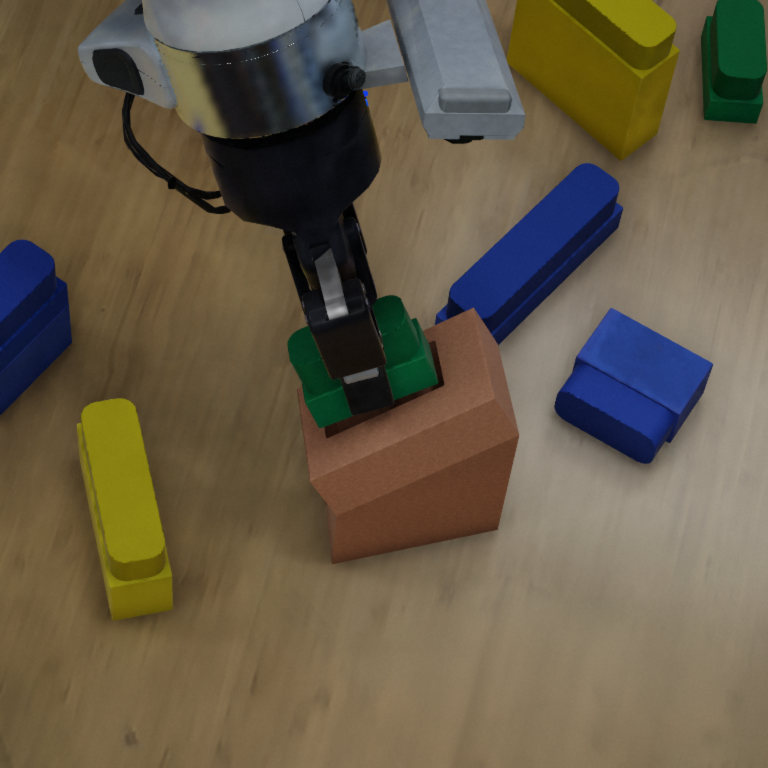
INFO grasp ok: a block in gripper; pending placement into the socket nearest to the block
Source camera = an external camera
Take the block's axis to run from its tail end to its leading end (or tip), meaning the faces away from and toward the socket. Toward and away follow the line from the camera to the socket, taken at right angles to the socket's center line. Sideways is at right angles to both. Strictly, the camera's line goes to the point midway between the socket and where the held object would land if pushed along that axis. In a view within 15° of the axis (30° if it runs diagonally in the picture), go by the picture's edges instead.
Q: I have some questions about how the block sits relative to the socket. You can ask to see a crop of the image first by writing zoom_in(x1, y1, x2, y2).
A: zoom_in(260, 270, 530, 540)
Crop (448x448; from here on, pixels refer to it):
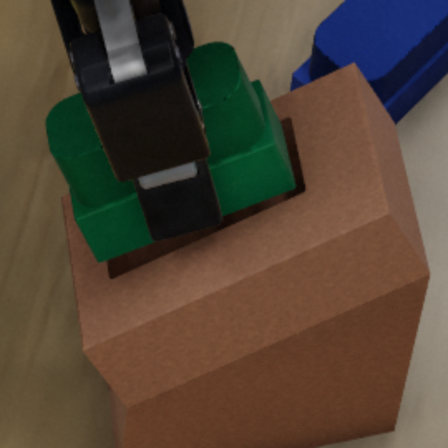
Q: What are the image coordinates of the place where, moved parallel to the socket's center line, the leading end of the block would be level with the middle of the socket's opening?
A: (196, 202)
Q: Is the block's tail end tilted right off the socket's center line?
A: yes
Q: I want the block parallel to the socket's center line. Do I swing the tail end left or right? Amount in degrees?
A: left, 7°
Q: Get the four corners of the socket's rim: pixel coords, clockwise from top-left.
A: (98, 204), (290, 116), (306, 191), (109, 280)
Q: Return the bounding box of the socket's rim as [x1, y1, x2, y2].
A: [98, 116, 306, 280]
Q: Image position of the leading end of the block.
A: (190, 192)
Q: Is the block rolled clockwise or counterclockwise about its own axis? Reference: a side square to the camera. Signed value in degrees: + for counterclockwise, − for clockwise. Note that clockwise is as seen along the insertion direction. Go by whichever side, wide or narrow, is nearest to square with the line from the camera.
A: -10
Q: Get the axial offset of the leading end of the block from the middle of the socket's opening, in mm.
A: 4 mm
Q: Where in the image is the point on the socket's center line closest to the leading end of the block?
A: (193, 188)
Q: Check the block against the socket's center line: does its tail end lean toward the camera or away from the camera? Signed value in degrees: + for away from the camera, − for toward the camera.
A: +1
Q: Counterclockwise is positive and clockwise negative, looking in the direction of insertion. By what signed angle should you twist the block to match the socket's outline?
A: -2°
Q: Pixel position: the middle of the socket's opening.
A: (200, 197)
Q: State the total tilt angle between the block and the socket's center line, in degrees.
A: 7°
